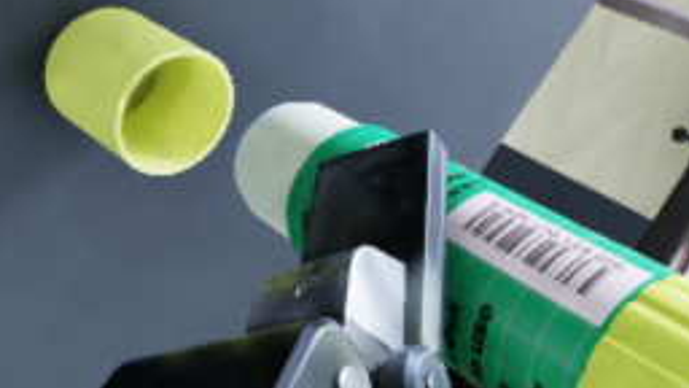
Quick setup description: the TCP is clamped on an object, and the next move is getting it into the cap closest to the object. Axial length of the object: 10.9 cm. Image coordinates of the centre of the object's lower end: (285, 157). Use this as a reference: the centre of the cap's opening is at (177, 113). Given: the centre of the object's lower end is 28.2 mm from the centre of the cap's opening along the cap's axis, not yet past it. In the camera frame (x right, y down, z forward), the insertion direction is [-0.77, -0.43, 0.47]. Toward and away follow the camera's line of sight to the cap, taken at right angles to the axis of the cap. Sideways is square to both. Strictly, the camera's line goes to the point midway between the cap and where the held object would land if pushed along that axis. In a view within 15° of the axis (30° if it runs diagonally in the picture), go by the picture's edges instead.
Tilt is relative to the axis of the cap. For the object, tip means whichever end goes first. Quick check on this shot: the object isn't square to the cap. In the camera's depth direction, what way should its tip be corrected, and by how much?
Toward the camera, 13°
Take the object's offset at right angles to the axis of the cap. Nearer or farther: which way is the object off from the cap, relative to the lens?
Farther
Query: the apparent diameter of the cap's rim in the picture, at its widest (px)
125 px
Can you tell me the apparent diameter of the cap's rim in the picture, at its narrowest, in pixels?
94 px
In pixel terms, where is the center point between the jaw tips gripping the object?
(435, 213)
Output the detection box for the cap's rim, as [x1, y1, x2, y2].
[121, 56, 228, 169]
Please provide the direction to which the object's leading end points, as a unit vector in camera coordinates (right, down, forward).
[-0.67, -0.35, 0.65]
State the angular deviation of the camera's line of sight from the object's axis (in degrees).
37°
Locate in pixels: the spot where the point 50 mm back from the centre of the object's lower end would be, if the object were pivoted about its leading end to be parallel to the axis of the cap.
(464, 268)
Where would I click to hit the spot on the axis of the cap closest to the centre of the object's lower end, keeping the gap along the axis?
(259, 166)
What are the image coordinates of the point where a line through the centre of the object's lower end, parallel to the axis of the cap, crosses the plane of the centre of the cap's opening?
(204, 107)
